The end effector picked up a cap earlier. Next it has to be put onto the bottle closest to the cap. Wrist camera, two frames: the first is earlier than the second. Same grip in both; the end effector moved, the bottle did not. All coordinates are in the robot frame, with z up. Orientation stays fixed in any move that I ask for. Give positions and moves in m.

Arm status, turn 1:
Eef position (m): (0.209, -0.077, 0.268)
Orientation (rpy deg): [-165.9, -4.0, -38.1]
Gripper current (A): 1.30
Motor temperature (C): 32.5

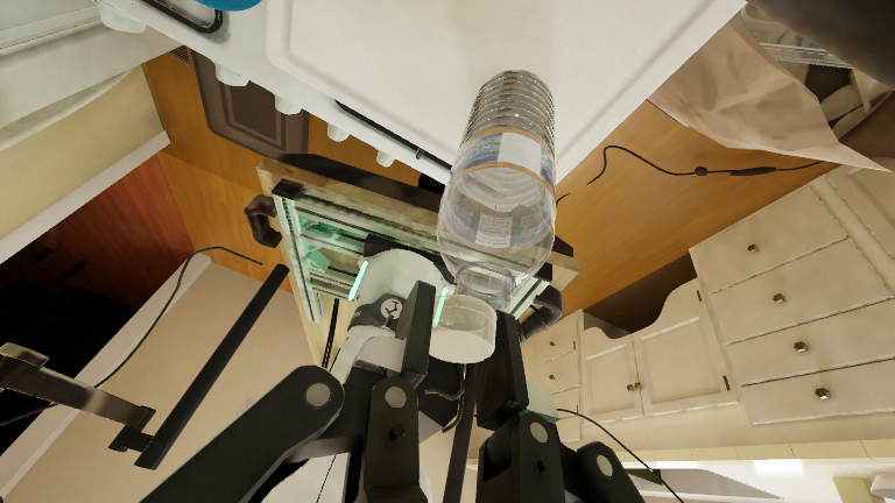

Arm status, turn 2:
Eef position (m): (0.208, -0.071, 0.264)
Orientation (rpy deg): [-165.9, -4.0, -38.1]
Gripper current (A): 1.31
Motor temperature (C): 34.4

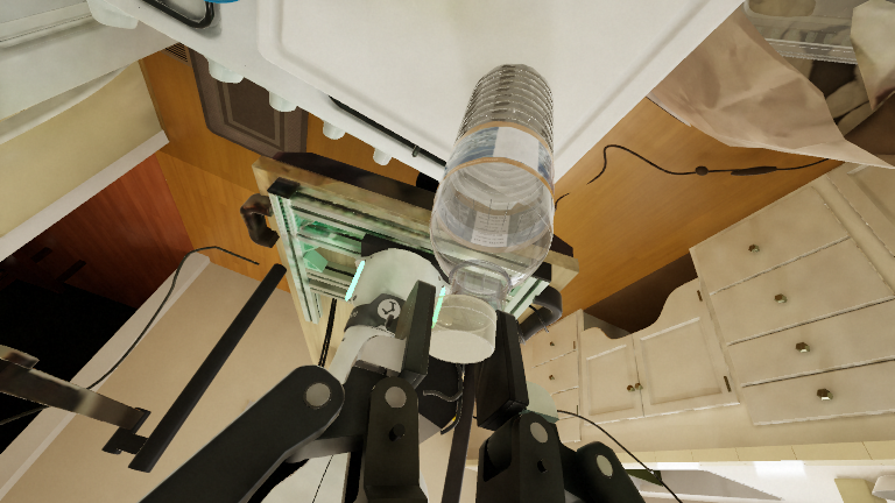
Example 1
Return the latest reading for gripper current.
1.31 A
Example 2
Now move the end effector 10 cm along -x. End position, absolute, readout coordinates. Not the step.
(0.108, -0.071, 0.264)
